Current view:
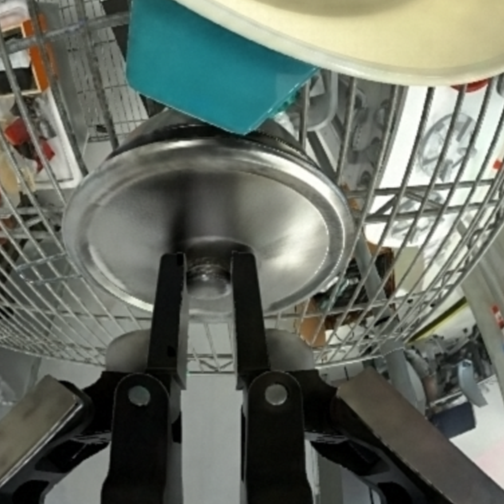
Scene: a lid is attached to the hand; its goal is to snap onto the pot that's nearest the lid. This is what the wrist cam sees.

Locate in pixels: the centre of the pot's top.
[210, 240]

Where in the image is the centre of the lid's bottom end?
[208, 262]

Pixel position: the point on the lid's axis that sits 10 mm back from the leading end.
[207, 288]

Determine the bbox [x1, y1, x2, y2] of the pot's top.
[83, 124, 337, 301]

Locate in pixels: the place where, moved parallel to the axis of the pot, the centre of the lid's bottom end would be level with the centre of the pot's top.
[209, 230]

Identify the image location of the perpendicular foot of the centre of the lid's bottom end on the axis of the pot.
[209, 271]

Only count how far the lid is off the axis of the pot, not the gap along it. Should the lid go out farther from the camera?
Yes

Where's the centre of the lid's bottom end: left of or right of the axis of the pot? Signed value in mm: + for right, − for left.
0

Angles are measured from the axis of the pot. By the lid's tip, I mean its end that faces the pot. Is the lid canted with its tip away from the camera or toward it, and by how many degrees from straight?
Tip toward the camera, 2°

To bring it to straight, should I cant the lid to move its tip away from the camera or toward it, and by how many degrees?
Tip away from the camera, 2°

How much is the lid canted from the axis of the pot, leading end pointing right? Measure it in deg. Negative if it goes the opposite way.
-1

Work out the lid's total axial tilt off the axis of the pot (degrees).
2 degrees
